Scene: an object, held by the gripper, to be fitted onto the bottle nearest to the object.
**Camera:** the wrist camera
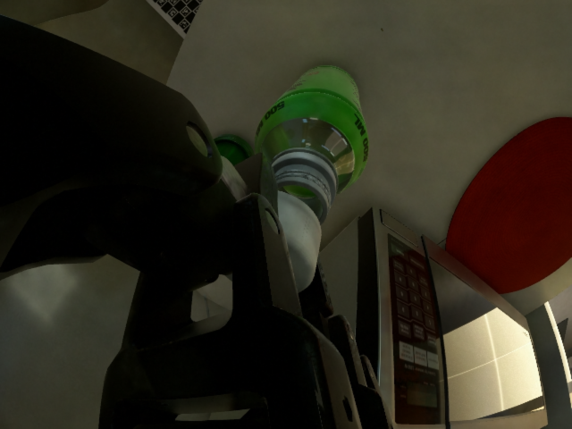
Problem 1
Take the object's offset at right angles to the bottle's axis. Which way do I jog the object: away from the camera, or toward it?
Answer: away
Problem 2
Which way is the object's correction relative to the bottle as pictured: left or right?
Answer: Right
